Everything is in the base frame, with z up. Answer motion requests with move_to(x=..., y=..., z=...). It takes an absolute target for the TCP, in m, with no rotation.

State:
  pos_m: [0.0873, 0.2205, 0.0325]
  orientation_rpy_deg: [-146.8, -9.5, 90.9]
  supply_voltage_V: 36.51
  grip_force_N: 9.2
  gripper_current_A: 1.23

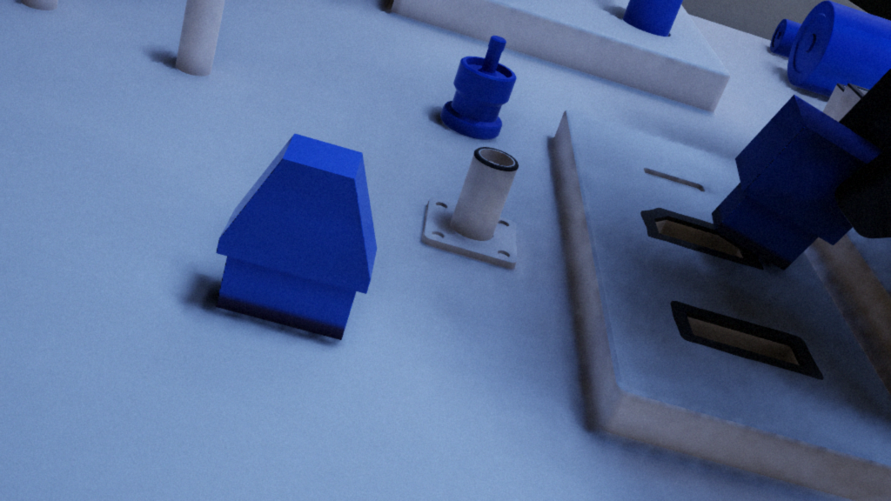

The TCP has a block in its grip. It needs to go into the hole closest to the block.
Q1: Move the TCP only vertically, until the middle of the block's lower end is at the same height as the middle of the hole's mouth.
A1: move_to(x=0.0873, y=0.2205, z=0.0295)

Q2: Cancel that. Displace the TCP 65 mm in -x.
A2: move_to(x=0.0223, y=0.2205, z=0.0325)
